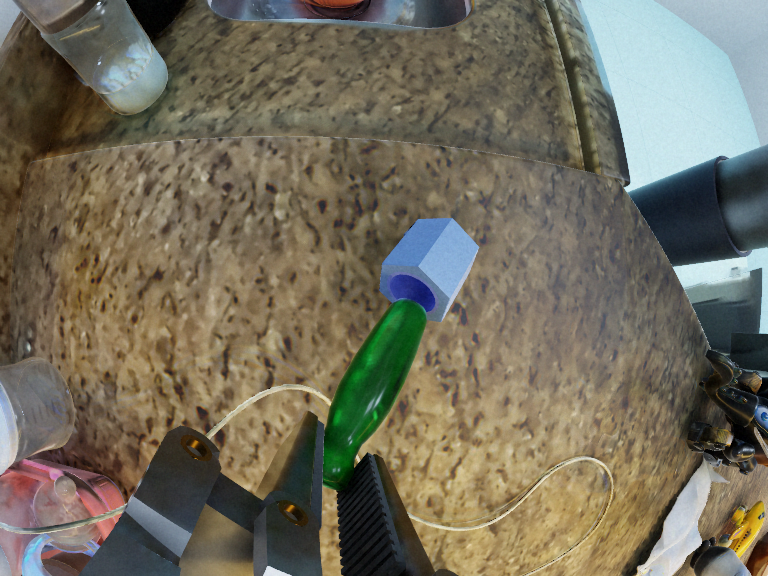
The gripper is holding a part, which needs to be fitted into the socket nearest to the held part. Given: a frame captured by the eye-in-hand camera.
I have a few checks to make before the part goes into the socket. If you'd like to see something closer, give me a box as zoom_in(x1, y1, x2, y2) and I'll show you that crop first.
zoom_in(300, 180, 530, 410)
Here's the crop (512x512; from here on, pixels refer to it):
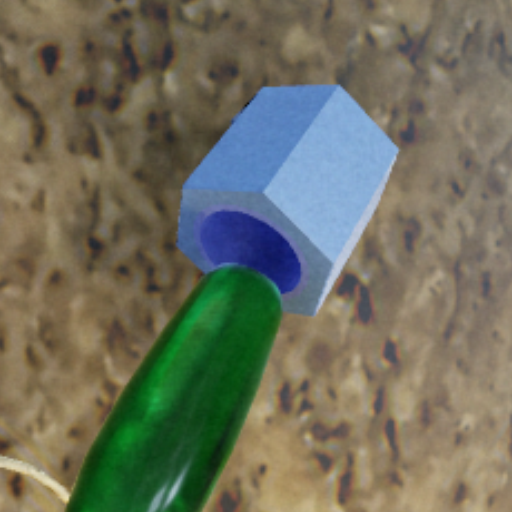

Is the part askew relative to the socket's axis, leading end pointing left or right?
left

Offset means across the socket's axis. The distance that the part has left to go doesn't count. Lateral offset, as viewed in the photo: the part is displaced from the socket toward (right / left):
Right

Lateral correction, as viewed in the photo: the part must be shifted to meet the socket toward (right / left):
Left

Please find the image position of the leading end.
[248, 283]

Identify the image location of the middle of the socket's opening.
[249, 254]

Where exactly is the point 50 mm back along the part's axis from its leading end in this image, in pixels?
[140, 491]

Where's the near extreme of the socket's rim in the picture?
[268, 224]

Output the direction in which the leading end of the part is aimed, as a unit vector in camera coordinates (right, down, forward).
[0.42, -0.70, 0.57]

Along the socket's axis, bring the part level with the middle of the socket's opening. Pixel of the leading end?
[262, 262]

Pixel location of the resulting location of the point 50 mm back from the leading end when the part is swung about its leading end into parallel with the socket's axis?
[116, 478]
